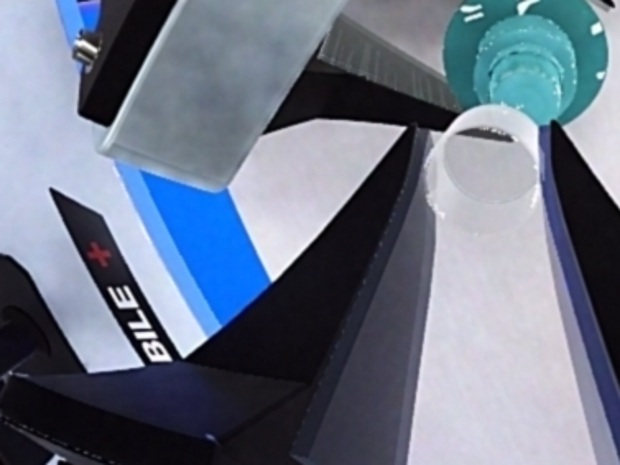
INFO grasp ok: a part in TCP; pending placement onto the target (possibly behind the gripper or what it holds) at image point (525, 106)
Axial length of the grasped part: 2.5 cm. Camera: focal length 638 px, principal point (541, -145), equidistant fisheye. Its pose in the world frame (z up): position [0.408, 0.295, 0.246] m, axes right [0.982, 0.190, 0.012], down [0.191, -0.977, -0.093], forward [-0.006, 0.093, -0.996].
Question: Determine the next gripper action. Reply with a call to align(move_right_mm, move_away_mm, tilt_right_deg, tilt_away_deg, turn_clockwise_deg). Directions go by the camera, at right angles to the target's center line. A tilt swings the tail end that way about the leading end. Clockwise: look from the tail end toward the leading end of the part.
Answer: align(5.1, -8.7, 2, 11, 0)

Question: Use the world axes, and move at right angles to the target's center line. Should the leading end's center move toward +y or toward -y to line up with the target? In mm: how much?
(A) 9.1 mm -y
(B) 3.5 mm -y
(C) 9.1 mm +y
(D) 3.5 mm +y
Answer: C

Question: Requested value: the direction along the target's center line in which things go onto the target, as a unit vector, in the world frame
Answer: [0.00, 0.00, -1.00]

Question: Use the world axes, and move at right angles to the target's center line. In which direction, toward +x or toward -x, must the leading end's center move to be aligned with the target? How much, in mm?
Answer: 4.4 mm +x
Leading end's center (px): (494, 154)
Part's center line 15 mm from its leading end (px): (487, 169)
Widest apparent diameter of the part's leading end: 104 px
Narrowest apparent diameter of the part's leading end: 98 px
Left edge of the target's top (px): (489, 102)
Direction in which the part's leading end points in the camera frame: [0.01, 0.28, 0.96]
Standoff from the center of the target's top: 7.4 mm
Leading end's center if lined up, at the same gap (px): (524, 117)
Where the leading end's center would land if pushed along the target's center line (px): (496, 141)
